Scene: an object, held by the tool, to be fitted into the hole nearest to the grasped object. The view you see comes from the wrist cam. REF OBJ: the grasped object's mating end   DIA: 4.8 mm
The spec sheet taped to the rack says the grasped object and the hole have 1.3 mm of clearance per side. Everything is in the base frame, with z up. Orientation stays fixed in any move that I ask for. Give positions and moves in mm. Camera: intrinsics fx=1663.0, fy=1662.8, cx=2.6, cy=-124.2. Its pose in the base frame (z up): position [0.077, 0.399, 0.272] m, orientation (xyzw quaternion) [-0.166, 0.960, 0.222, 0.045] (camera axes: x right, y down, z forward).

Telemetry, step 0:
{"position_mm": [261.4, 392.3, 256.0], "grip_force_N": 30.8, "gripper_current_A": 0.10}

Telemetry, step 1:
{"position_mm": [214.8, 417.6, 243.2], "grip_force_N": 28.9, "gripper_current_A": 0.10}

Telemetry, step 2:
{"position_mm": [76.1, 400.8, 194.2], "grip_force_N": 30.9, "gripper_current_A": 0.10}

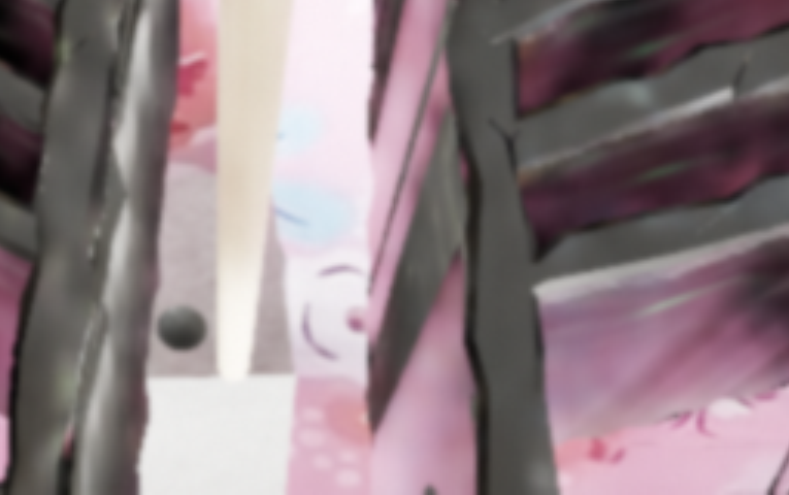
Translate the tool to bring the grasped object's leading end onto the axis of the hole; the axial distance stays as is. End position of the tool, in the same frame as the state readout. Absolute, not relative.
[84.2, 400.8, 187.4]

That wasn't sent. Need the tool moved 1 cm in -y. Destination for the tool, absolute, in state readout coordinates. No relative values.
[76.1, 390.8, 194.2]
